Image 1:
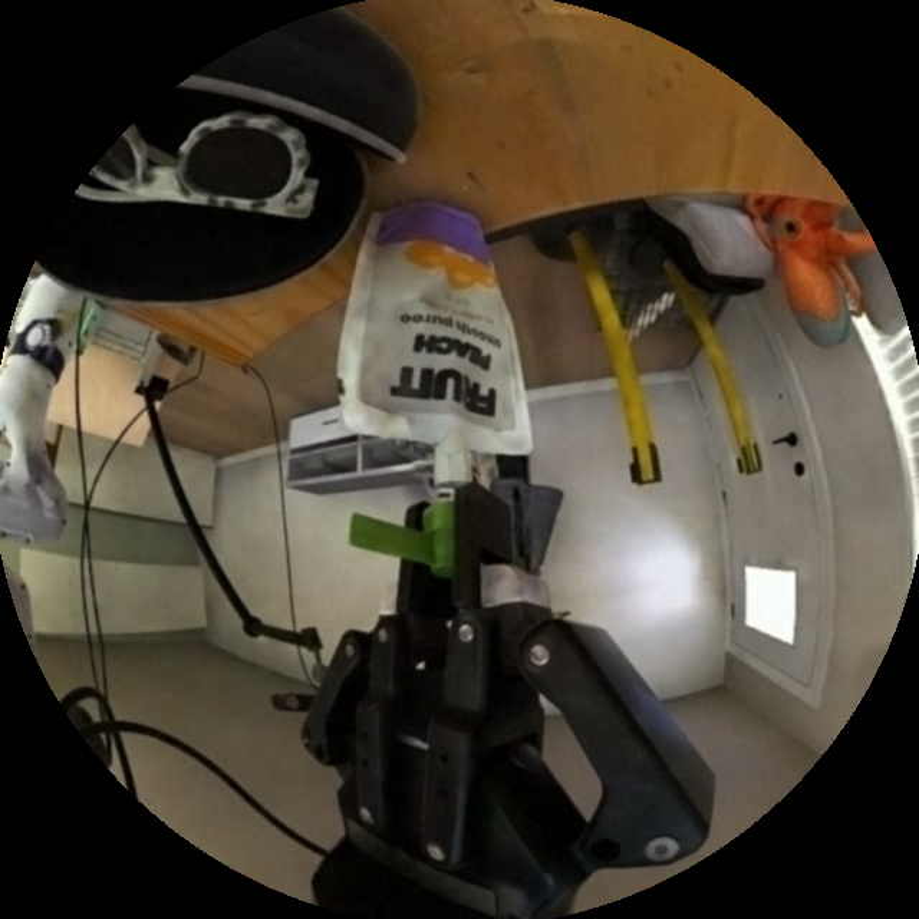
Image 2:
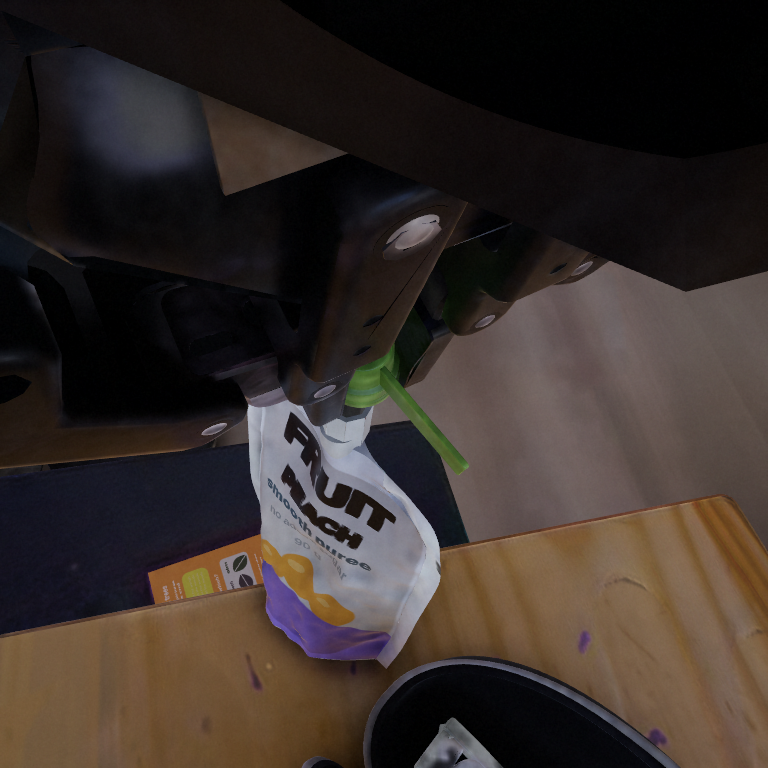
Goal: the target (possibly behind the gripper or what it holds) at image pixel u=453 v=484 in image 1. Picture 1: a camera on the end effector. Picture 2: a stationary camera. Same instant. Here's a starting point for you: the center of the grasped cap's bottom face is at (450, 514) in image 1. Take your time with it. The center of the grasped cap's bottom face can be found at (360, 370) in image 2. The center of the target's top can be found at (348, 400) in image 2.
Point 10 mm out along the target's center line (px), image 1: (455, 515)
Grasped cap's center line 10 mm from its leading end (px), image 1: (451, 542)
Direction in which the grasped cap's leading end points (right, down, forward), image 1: [-0.06, -0.78, 0.62]
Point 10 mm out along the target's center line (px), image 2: (351, 374)
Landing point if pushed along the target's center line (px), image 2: (356, 394)
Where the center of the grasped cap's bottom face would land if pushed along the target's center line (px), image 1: (448, 486)

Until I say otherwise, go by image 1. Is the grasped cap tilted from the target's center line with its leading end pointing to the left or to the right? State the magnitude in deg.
0 degrees

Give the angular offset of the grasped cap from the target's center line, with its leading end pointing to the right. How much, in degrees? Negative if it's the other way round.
0

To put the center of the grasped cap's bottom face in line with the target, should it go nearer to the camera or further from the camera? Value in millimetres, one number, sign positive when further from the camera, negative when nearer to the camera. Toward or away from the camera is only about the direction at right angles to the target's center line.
-2.5

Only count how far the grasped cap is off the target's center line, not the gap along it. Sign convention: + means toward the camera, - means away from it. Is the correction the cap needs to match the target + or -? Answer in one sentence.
The correction is +.

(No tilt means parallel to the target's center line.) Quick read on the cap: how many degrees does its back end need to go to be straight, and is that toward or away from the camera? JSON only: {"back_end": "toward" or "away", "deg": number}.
{"back_end": "away", "deg": 23}
